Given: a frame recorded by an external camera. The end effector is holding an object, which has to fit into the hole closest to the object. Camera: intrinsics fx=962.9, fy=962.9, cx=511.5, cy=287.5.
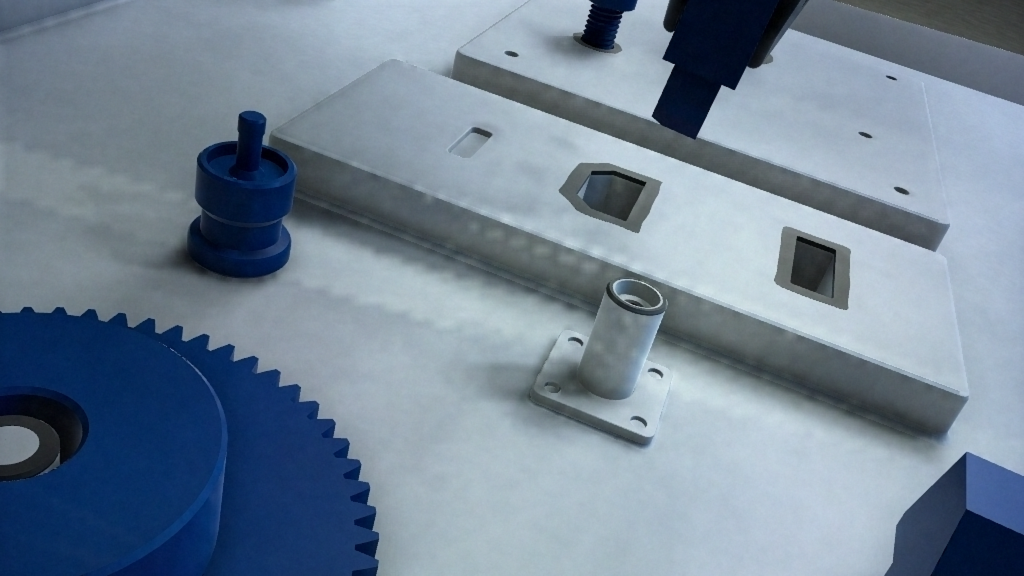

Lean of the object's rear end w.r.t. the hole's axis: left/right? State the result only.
right
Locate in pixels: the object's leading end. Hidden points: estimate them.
(678, 114)
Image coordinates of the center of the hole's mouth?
(611, 192)
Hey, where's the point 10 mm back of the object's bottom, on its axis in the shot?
(703, 60)
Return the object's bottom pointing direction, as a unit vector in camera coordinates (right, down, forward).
[-0.32, 0.79, 0.52]
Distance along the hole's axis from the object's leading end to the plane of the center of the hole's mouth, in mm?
17 mm
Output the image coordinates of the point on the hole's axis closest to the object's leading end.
(640, 103)
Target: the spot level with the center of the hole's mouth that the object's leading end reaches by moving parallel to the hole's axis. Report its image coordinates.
(646, 202)
